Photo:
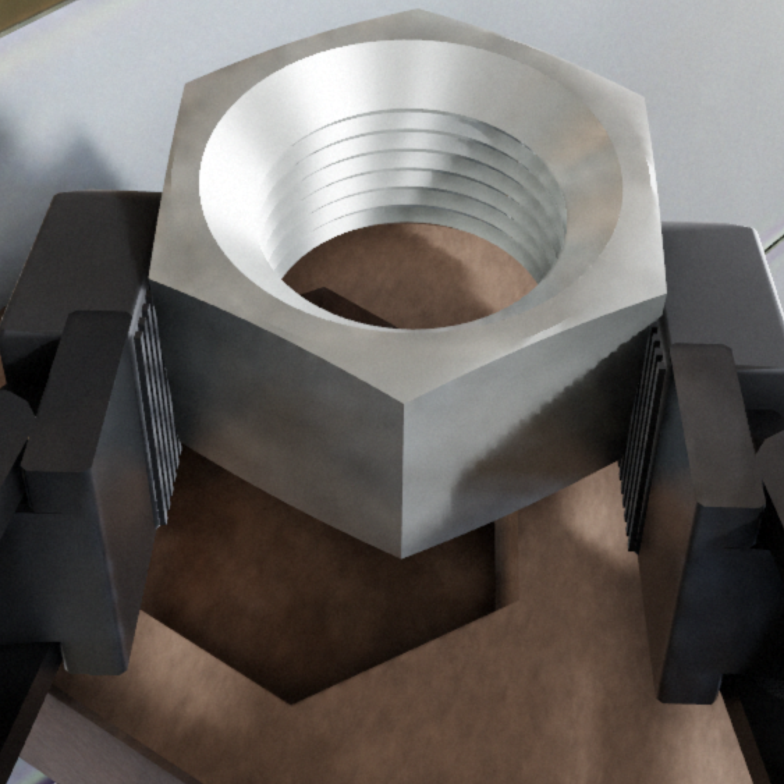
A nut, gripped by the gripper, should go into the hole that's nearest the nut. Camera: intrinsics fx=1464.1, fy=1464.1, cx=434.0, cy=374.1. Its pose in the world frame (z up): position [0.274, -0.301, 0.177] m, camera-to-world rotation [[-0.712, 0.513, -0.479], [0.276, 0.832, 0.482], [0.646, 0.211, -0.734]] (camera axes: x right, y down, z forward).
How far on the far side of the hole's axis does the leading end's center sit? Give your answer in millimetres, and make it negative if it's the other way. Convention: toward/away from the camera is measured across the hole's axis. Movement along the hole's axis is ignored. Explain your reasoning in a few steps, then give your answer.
Leading end at [408, 354], hole at [309, 475]
Gap along the axis ≈ 9.2 mm
Pushed straight in, it lands at [396, 420]
Its miss has a component of 67.1 px away from the camera
Scale that way ≈ 10.37 px/mm
Offset = 67.1 / 10.37 = 6.5 mm
=> 6.5
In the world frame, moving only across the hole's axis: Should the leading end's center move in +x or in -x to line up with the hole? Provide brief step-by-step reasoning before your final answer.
Move right ≈ -6.3 mm, along [-0.65, 0.42, 0.63]
Move away from the camera ≈ -6.5 mm, along [-0.76, -0.36, -0.54]
x: -6.3 × -0.65 + -6.5 × -0.76 = 9.0 mm
=> +x
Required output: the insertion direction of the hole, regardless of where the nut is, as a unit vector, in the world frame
[0.00, 0.84, -0.55]
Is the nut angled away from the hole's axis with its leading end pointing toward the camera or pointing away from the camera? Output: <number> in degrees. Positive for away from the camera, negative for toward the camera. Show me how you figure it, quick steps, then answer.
Leading end at [408, 354]
10 mm back along its center line: [410, 265]
If it were straight, that would be at [423, 271]
The difference has a component of 5.3 px away from the camera
At about 10.63 px/mm, that's 5.3 / 10.63 = 0.5 mm
Its back end leans asin(0.5 / 10) = 3° that way, so its leading end points toward the camera
=> -3
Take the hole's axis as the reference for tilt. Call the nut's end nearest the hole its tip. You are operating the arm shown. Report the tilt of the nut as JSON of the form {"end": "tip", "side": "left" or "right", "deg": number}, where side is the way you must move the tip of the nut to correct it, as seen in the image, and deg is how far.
{"end": "tip", "side": "left", "deg": 6}
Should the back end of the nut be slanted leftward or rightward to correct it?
It should be slanted rightward.
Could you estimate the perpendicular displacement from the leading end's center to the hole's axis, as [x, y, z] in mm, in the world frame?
[9.0, -0.3, -0.5]
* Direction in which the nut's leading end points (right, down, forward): [-0.03, 0.63, 0.78]
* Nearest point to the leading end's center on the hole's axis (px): [315, 410]
